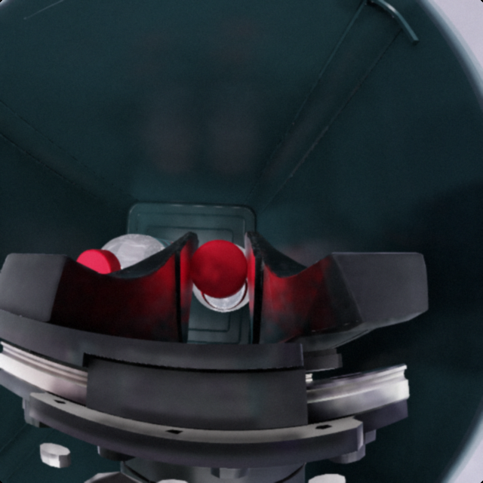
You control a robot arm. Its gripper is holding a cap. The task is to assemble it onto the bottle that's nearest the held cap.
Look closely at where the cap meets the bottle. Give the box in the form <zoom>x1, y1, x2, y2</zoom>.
<zoom>160, 190, 320, 350</zoom>
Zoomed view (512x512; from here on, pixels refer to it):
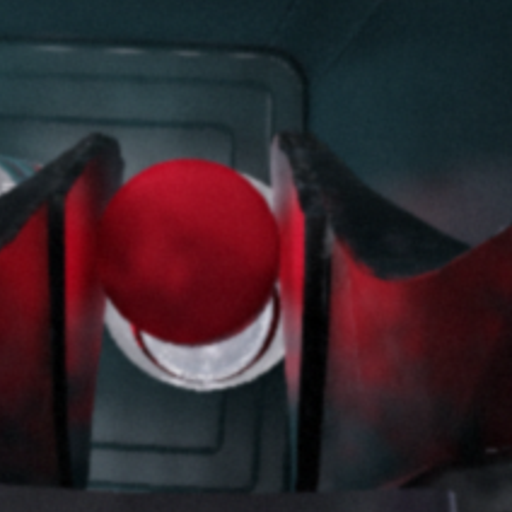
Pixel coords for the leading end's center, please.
(193, 259)
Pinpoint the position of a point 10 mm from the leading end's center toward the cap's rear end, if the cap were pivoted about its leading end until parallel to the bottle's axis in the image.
(191, 264)
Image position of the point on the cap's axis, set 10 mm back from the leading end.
(187, 250)
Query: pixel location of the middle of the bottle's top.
(203, 318)
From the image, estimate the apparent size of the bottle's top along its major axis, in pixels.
131
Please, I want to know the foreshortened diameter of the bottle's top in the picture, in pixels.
127
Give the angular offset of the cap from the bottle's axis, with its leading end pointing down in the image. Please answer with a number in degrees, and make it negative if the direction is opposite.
+13
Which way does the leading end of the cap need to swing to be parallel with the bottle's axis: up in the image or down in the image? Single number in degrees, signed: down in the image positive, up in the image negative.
-13
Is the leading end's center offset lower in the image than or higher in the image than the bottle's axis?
Higher
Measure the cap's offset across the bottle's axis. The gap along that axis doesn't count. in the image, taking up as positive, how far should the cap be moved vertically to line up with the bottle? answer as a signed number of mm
-11.6 mm
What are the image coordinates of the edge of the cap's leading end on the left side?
(106, 260)
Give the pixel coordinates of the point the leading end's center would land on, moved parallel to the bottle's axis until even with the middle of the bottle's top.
(193, 257)
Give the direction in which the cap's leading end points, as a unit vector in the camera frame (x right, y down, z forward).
[0.00, 0.27, 0.96]
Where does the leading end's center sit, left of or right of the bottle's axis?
Left
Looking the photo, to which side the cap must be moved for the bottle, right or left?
Right
